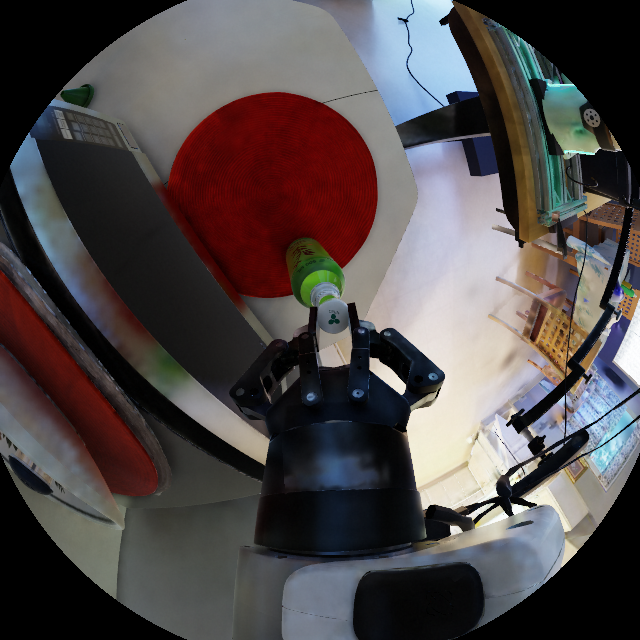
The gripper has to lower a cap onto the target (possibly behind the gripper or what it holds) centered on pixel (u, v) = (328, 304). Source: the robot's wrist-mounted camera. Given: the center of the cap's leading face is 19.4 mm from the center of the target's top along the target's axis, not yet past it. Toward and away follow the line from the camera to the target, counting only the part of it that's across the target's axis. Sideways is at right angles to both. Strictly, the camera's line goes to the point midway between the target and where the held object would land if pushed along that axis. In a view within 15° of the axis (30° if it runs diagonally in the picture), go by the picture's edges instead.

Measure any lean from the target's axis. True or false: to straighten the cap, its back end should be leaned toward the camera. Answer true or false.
false
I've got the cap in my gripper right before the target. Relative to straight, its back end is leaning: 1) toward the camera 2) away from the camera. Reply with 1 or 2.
1
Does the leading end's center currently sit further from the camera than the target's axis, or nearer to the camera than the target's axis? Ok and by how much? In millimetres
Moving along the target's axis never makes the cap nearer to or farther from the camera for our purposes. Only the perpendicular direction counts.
0.5 mm further
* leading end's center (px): (333, 314)
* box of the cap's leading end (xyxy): [317, 298, 349, 329]
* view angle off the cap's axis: 10 degrees
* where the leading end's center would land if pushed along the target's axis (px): (329, 305)
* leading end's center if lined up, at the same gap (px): (333, 313)
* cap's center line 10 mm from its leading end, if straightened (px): (336, 319)
